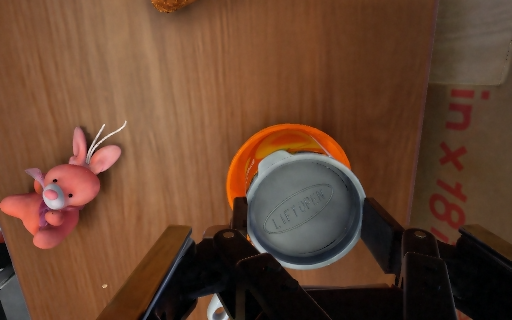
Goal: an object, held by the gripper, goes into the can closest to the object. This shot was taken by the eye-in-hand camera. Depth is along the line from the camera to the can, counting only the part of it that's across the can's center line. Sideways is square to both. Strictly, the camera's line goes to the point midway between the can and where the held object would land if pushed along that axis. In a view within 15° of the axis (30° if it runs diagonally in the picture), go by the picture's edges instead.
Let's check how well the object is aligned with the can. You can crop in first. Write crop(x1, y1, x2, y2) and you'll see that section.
crop(180, 90, 390, 300)
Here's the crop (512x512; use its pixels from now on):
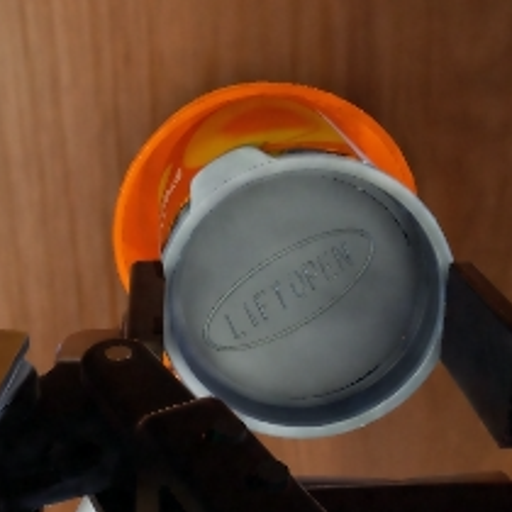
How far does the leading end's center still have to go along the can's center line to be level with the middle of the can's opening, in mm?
12.2 mm
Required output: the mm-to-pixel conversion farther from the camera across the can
3.7
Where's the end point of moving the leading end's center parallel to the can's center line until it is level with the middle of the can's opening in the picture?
[289, 265]
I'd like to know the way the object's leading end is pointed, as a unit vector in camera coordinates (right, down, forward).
[-0.03, -0.20, 0.98]
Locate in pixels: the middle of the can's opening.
[289, 267]
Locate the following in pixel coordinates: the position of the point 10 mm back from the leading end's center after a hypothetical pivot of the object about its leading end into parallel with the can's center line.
[307, 309]
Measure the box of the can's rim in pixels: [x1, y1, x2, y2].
[166, 149, 412, 376]
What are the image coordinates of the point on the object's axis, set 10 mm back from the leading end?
[306, 304]
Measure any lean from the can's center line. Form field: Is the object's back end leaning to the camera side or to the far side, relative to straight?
The back end leans 6° to the camera side.
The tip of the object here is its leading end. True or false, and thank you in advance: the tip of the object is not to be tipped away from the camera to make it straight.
True
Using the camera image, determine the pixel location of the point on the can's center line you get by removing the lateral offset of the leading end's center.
[298, 290]
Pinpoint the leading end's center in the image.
[298, 288]
